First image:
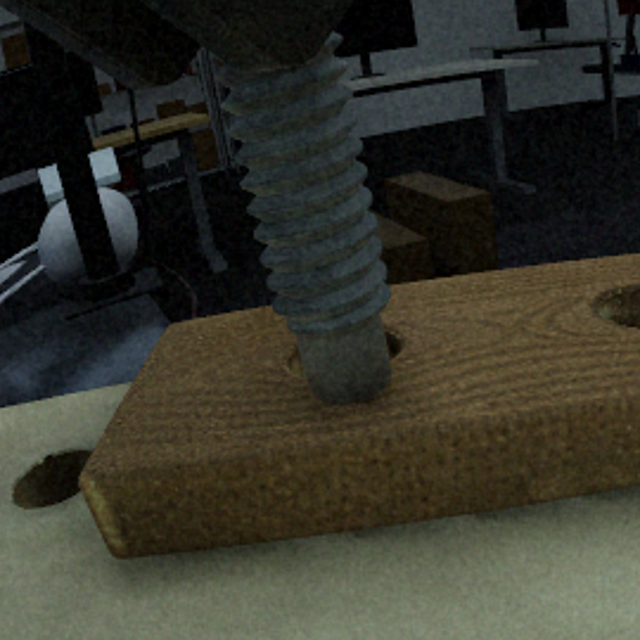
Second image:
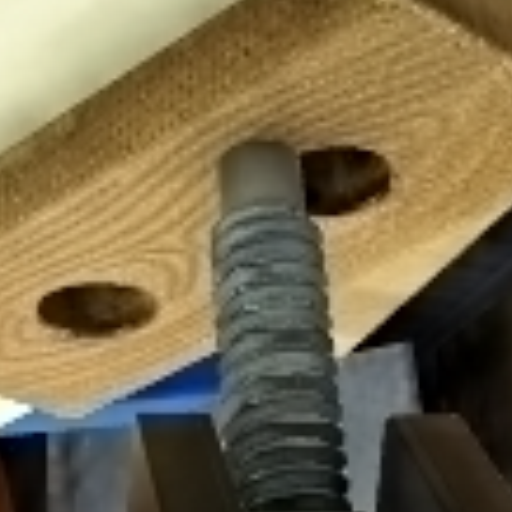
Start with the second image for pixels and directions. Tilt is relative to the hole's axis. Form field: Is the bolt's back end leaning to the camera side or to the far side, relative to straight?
The back end leans 2.7° to the camera side.

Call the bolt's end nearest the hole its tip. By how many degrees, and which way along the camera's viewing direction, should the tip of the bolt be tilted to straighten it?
2.7° toward the camera

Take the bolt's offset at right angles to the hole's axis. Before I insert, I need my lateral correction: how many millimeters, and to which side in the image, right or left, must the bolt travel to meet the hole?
7.1 mm, right

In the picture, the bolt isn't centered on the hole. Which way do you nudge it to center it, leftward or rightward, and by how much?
Rightward, 7.1 mm

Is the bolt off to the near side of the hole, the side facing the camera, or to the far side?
near

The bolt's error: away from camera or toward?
Toward the camera.
